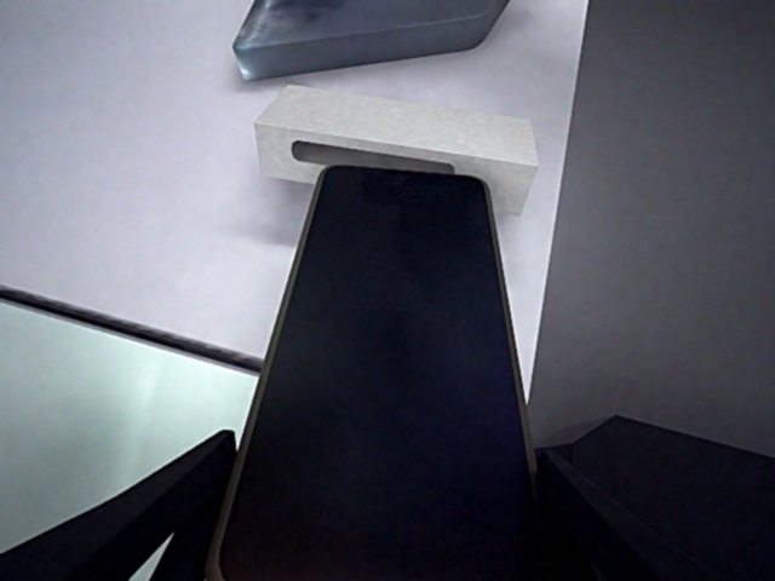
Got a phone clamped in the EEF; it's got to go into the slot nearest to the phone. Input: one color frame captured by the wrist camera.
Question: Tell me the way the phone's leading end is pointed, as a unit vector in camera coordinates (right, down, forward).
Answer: [0.06, -0.74, 0.67]
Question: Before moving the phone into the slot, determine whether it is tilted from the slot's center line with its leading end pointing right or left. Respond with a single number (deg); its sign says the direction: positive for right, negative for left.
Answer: -7
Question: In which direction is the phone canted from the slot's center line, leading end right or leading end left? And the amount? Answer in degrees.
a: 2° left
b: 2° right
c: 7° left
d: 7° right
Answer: c
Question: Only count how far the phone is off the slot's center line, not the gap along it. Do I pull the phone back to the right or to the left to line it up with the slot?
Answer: left
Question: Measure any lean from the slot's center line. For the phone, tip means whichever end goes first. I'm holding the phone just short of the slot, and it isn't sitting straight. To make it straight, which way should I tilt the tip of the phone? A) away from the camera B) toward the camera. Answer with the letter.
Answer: A
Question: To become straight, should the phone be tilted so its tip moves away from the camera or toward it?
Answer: It should be tilted so its tip moves away from the camera.
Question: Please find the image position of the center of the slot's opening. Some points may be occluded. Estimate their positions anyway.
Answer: (372, 162)
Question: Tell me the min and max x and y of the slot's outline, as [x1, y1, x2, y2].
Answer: [290, 139, 457, 185]
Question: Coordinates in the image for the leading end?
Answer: (404, 174)
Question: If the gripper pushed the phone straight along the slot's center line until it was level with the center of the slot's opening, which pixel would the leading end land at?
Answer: (406, 165)
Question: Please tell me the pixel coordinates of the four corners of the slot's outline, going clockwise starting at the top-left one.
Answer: (290, 139), (457, 164), (452, 185), (292, 160)
